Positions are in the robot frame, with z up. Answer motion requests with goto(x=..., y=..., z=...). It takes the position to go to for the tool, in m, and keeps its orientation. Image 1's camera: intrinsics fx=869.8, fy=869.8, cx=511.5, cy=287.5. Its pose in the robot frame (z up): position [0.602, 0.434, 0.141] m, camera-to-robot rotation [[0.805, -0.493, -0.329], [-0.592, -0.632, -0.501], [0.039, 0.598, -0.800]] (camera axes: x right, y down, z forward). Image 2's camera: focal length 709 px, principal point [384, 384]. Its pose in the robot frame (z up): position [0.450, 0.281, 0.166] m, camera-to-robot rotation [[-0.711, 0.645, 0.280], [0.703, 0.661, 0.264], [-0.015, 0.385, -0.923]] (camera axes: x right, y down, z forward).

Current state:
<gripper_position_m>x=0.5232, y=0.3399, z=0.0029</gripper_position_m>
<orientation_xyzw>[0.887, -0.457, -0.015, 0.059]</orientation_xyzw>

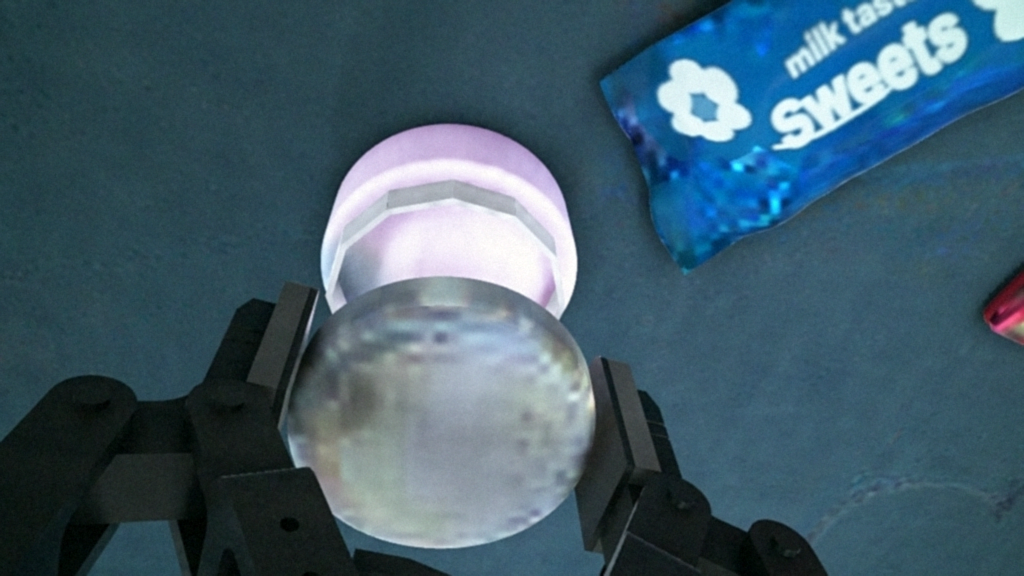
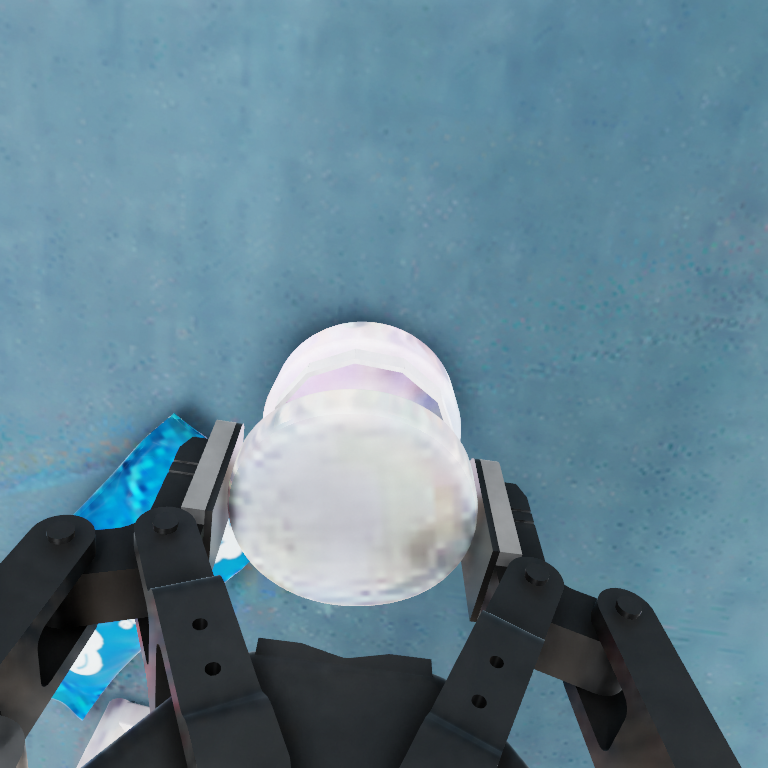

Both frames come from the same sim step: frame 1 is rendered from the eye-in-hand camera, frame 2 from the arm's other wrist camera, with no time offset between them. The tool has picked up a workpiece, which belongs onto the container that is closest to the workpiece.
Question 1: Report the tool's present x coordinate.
0.5232 m

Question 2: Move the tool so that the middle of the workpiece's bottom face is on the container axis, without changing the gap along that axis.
goto(x=0.5250, y=0.3423, z=0.0029)

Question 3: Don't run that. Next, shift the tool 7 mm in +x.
goto(x=0.5302, y=0.3399, z=0.0029)
